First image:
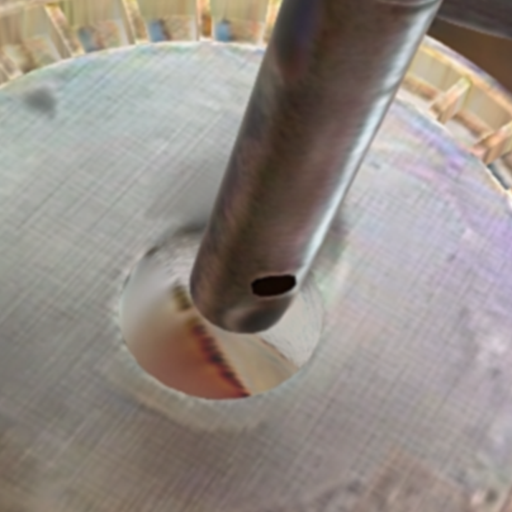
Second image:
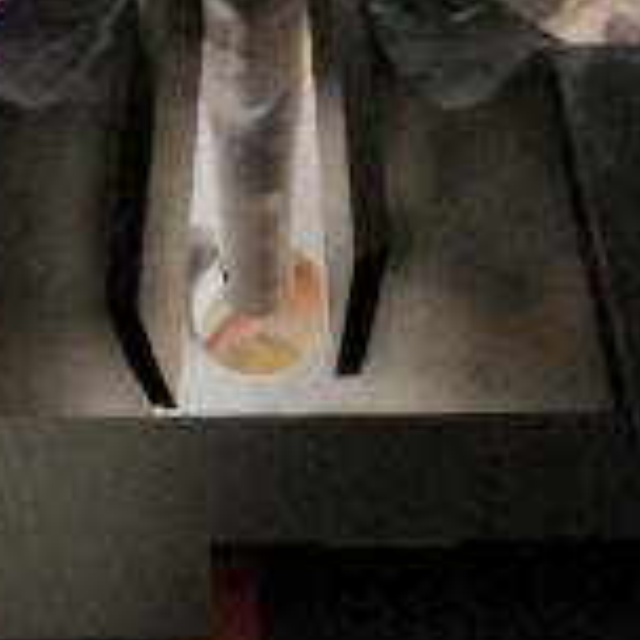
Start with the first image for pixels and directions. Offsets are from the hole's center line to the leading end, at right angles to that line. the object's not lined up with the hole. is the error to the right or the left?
to the right

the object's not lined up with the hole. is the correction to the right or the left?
to the left

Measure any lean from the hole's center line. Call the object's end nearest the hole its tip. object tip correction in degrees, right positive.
7.1
